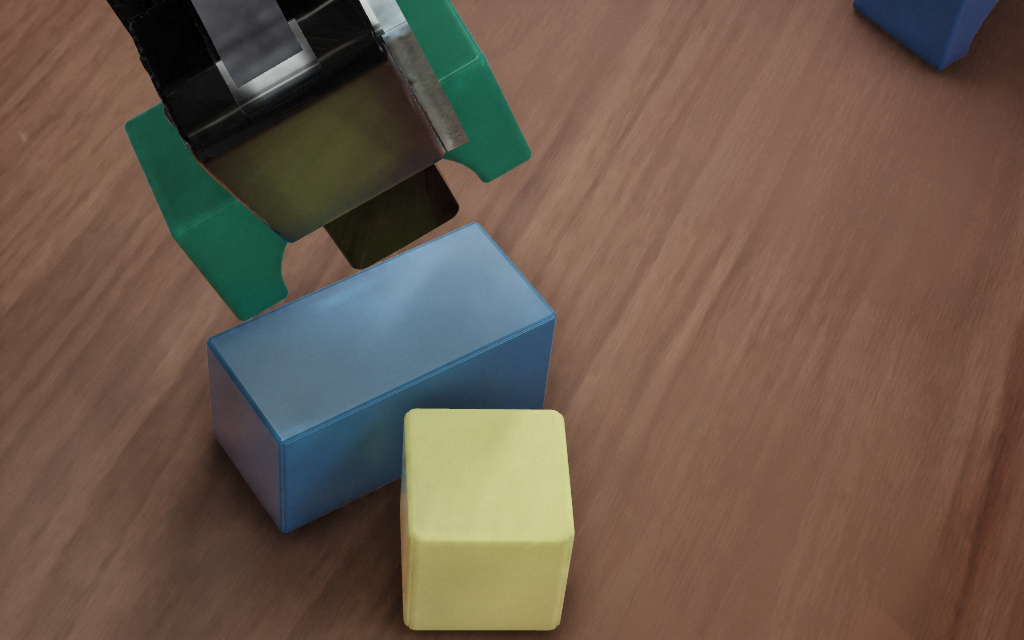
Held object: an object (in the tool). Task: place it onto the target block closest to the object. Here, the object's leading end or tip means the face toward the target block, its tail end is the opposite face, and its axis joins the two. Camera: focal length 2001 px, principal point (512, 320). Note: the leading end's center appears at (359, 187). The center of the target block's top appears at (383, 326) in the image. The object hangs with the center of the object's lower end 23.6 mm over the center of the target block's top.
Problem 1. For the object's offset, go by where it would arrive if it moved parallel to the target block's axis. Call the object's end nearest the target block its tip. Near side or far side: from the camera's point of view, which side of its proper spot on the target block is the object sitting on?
Far side

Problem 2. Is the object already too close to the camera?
No

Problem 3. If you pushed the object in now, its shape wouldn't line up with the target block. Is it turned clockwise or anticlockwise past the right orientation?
It's turned clockwise past it.

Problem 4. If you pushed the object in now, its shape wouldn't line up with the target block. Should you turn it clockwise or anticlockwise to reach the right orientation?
Turn it anticlockwise.

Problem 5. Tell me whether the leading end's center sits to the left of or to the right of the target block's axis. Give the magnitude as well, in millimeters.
5.3 mm left

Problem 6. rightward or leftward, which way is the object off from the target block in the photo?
leftward

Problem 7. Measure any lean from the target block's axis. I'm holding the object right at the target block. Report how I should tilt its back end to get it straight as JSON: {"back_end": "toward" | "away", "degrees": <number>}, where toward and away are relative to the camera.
{"back_end": "away", "degrees": 9}

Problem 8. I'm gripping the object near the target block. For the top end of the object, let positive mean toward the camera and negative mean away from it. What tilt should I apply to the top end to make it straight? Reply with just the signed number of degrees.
-9

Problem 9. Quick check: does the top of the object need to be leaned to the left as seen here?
No.

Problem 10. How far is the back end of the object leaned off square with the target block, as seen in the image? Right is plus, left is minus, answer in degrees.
-21°

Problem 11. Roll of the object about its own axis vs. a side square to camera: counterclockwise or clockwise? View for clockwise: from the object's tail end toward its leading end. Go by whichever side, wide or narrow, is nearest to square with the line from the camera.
clockwise

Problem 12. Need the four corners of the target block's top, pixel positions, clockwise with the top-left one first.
(201, 337), (477, 217), (561, 315), (280, 447)

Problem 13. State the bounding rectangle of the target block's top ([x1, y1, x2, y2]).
[201, 217, 561, 447]

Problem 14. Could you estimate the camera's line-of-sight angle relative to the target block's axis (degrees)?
40

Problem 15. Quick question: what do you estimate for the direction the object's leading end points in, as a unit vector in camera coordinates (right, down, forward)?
[0.28, 0.49, 0.83]

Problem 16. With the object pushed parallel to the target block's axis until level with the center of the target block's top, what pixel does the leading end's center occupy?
(357, 273)
